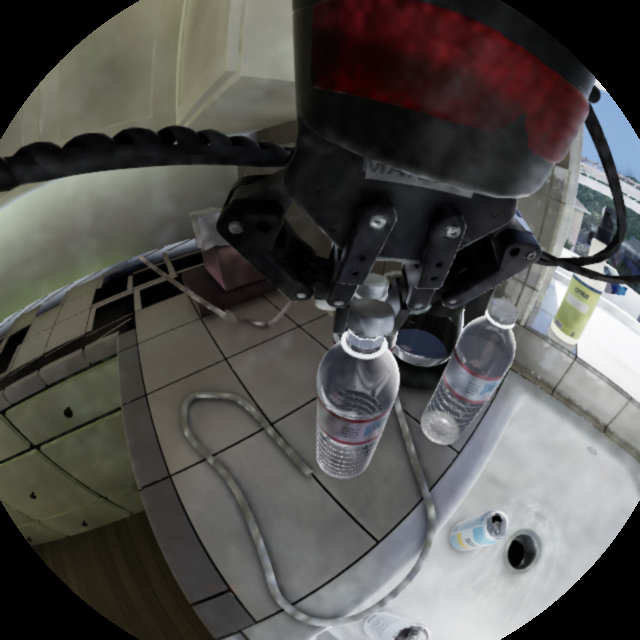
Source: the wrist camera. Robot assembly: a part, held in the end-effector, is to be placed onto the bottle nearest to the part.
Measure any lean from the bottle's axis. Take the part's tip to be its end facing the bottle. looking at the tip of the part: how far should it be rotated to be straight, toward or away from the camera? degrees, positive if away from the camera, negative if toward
+8°
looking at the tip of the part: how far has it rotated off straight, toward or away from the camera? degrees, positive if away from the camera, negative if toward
-8°
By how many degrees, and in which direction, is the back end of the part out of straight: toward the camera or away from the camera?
8°, away from the camera
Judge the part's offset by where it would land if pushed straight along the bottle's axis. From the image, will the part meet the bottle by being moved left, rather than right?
Yes
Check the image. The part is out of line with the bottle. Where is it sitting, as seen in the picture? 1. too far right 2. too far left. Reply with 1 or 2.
1
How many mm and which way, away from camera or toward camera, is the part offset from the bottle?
6 mm toward the camera.
